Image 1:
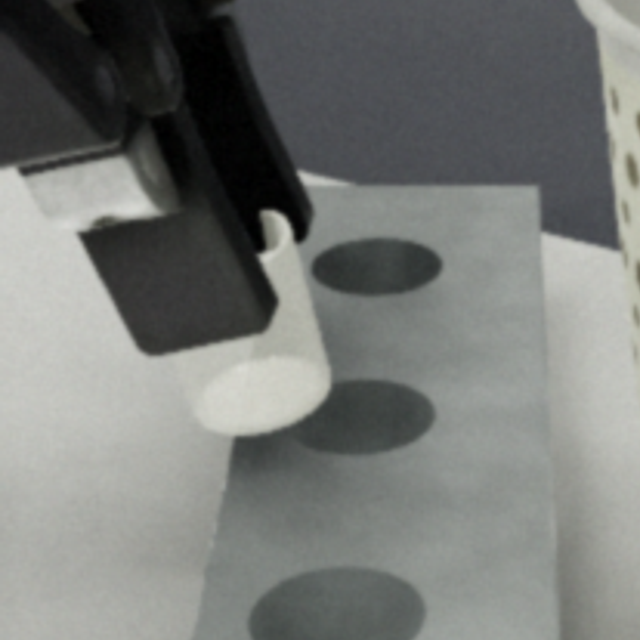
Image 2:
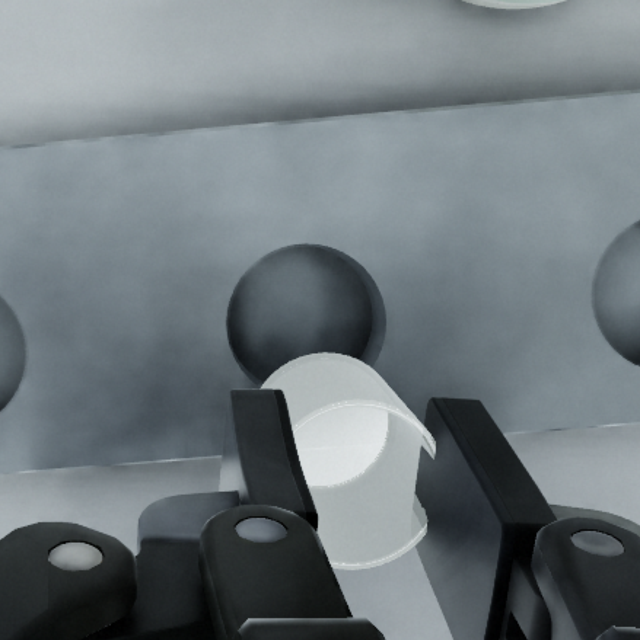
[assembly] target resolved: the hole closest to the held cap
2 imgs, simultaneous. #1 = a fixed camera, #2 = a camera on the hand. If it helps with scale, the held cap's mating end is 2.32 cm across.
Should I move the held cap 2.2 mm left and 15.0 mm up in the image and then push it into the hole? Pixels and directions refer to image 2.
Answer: Not yet. Tilt the held cap's tail end 4° left and 10° up in the image, pivoting on its leading end. Then make that move, and push it straight in.
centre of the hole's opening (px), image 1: (360, 416)
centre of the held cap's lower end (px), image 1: (264, 397)
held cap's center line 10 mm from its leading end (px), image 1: (247, 346)
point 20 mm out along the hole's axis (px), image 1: (352, 309)
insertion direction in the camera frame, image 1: [-0.06, 0.84, 0.54]
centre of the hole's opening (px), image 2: (306, 323)
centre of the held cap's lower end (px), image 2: (322, 422)
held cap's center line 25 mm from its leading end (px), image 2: (351, 477)
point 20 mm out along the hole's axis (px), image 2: (316, 330)
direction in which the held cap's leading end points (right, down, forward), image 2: [-0.04, -0.24, 0.97]
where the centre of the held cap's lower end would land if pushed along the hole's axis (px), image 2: (319, 419)
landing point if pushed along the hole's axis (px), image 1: (266, 420)
